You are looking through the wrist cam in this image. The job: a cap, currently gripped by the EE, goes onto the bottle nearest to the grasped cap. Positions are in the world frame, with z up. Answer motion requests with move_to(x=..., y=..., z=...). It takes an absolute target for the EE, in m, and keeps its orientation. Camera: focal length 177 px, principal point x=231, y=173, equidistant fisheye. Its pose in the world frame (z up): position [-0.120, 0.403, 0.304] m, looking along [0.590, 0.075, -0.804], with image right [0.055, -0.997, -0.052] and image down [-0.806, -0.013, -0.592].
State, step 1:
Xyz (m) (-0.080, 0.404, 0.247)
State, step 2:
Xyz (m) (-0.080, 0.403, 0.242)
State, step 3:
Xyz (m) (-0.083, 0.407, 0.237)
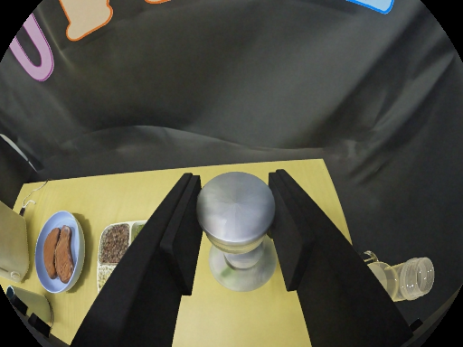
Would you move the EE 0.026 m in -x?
move_to(x=-0.109, y=0.407, z=0.237)
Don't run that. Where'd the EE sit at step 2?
(-0.080, 0.403, 0.242)
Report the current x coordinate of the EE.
-0.083 m
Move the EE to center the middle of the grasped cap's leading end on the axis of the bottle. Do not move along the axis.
move_to(x=-0.085, y=0.403, z=0.237)
